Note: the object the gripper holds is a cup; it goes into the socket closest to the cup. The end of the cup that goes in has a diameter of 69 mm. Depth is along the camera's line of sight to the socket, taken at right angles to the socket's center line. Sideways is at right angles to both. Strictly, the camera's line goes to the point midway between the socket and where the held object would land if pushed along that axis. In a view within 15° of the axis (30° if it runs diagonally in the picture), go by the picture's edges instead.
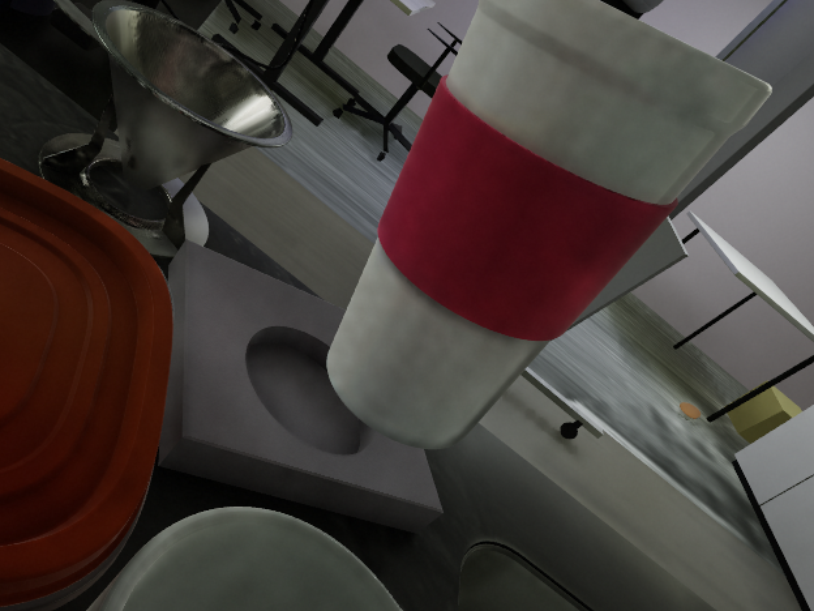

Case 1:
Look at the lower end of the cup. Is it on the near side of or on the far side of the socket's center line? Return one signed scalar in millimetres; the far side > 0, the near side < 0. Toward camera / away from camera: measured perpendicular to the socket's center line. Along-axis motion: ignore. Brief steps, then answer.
Lower end at (397, 389), socket at (313, 386)
Gap along the axis ≈ 36.7 mm
Pushed straight in, it lands at (347, 437)
Its miss has a component of 11.8 px to the near side
Scale that way ≈ 1.25 px/mm
Offset = 11.8 / 1.25 = 9.4 mm
=> -9.4
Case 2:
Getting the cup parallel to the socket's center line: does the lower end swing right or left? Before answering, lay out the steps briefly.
Lower end at (397, 389)
50 mm back along its center line: (454, 299)
If it were straight, that would be at (478, 312)
The difference has a component of 26.8 px left
At about 2.6 px/mm, that's 26.8 / 2.6 = 10.3 mm
Its top leans asin(10.3 / 50) = 12° that way, so its lower end points right
=> left
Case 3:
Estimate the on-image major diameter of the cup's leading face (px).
160 px
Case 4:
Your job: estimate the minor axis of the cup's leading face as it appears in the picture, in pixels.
89 px
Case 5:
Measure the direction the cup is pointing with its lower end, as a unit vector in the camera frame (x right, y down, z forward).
[-0.38, 0.77, 0.52]
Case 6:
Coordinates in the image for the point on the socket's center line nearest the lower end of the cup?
(360, 337)
